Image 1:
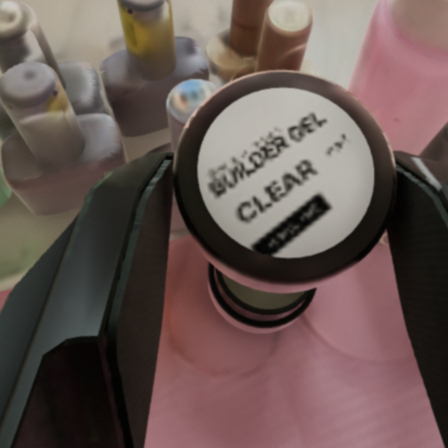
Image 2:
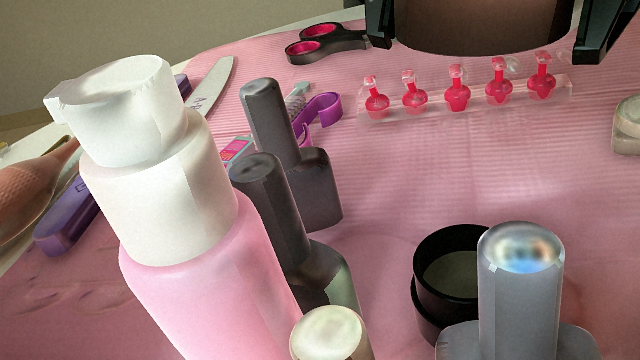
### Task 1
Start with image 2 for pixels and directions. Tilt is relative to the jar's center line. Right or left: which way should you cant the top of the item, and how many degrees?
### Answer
Left, 5 degrees

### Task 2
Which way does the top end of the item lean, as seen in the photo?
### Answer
Right

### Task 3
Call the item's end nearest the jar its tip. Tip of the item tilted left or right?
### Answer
Left

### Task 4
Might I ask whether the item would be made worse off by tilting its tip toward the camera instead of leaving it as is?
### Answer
Yes

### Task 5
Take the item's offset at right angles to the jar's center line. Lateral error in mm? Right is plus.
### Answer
6.7 mm

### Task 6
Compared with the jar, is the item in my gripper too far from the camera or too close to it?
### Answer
It's too far from the camera.

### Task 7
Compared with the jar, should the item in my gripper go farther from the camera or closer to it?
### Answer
It should go closer to the camera.
